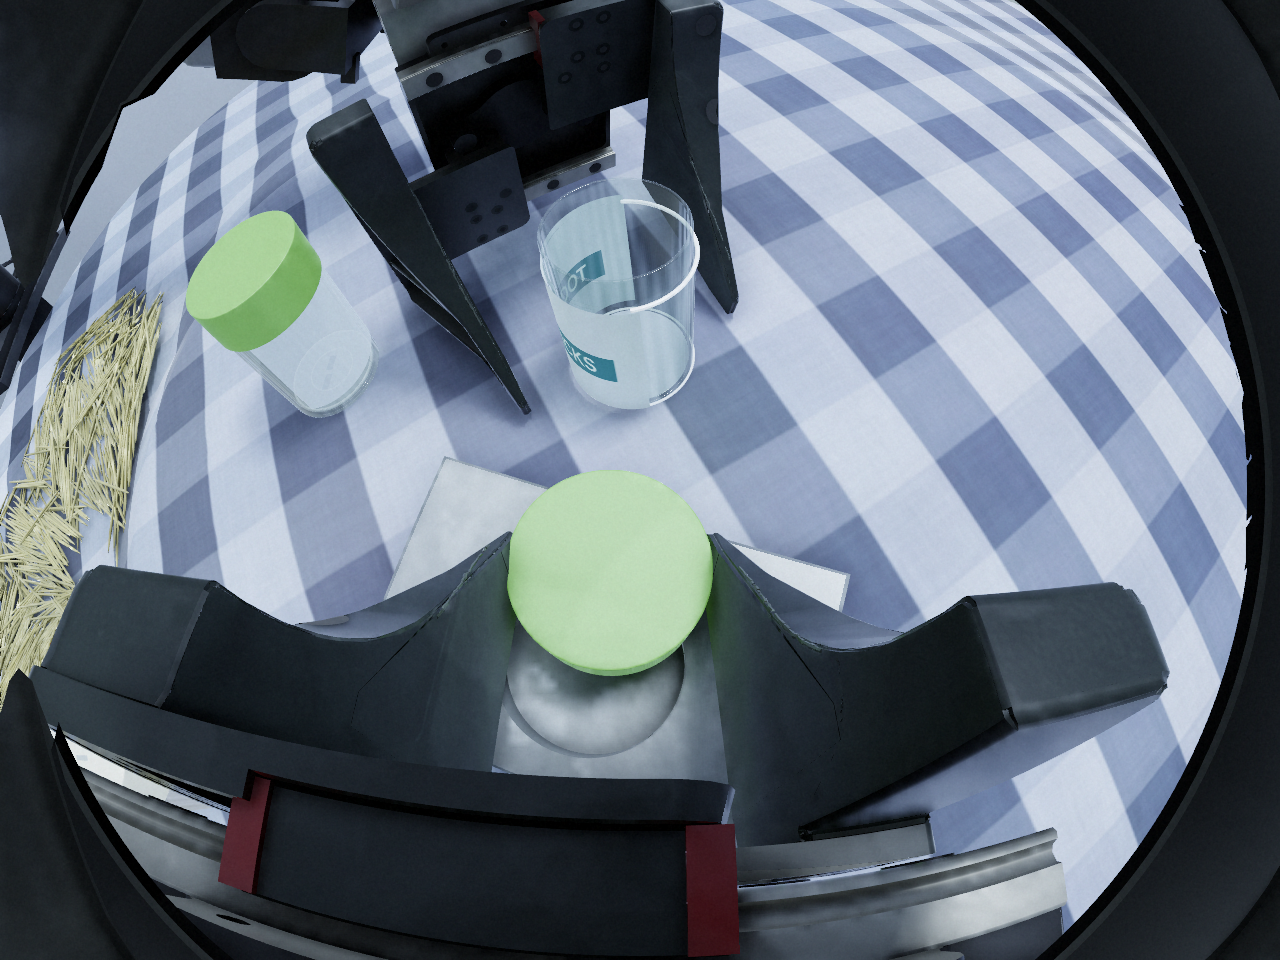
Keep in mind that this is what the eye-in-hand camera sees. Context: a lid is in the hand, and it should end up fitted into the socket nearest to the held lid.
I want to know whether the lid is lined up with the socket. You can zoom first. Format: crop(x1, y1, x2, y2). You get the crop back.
crop(320, 330, 930, 940)
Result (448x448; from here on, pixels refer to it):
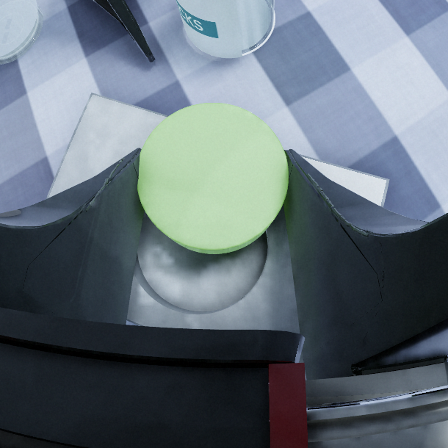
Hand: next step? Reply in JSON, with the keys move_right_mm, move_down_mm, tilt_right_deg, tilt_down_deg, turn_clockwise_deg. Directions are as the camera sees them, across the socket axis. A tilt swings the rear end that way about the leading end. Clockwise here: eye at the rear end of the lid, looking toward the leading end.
{"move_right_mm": -7.2, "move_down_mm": 20.7, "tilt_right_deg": -5, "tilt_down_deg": 1, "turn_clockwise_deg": 0}
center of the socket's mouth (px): [195, 243]
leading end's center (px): [214, 187]
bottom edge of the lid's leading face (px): [213, 254]
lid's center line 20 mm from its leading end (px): [212, 173]
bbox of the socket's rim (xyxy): [127, 174, 267, 314]
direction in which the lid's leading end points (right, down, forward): [-0.02, 0.39, 0.92]
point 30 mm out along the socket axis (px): [180, 236]
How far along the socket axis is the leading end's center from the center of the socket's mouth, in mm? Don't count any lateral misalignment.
Unclear from nearly end-on: roughly 0 to 17 mm. A side view would help.
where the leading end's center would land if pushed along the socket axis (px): [215, 190]
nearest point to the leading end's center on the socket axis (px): [193, 242]
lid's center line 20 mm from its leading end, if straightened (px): [206, 174]
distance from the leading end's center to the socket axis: 21.9 mm
